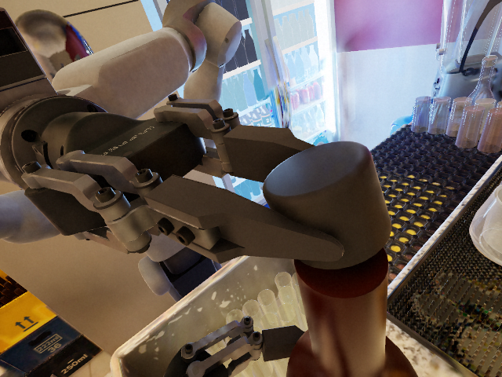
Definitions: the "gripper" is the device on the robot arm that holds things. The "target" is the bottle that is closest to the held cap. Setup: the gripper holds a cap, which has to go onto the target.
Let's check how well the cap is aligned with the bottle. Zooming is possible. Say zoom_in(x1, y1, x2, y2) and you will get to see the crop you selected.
zoom_in(240, 140, 460, 360)
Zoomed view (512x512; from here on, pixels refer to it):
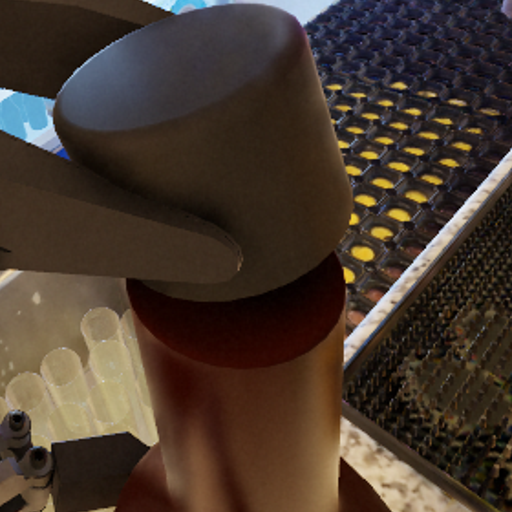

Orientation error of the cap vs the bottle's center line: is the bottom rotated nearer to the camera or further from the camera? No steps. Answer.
Nearer

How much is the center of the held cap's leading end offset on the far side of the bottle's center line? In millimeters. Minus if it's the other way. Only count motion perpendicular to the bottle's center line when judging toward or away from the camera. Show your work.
Bottom at [225, 211], bottle at [228, 267]
Gap along the axis ≈ 5.5 mm
Pushed straight on, it lands at [228, 238]
Its miss has a component of 29.0 px further from the camera
Scale that way ≈ 5.69 px/mm
Offset = 29.0 / 5.69 = 5.1 mm
=> +5.1

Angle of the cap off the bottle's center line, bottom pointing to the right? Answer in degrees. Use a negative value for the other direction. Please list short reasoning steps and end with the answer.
Bottom at [225, 211]
20 mm back along its center line: [175, 89]
If it were straight, that would be at [214, 90]
The difference has a component of 39.1 px to the left
At about 8.68 px/mm, that's 39.1 / 8.68 = 4.5 mm
Its back end leans asin(4.5 / 20) = 13° that way, so its bottom points to the right
=> +13
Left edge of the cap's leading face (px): [119, 233]
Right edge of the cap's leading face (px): [350, 185]
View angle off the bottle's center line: 39°
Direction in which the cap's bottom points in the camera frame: [0.44, 0.81, 0.38]
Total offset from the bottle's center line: 5.1 mm
